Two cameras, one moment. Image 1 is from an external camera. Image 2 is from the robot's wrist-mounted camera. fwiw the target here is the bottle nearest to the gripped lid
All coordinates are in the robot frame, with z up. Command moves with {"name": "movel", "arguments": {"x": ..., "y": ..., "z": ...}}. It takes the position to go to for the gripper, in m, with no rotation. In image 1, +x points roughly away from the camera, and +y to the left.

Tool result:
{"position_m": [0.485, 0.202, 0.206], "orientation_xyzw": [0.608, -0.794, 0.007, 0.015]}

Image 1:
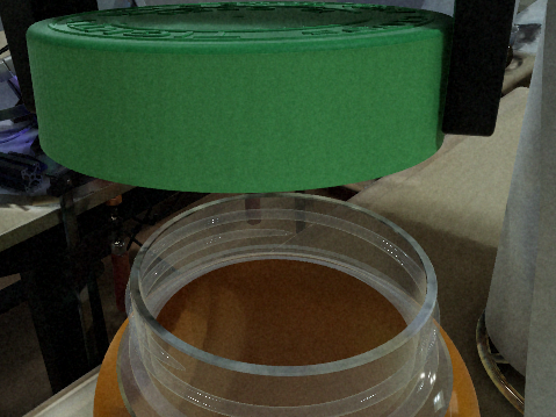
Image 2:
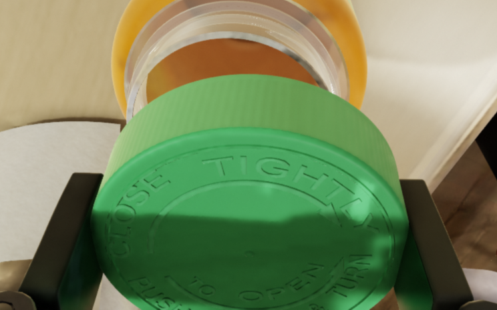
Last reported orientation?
[0.608, -0.794, 0.007, 0.015]
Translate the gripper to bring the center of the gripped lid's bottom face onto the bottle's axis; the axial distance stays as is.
{"name": "movel", "arguments": {"x": 0.483, "y": 0.195, "z": 0.206}}
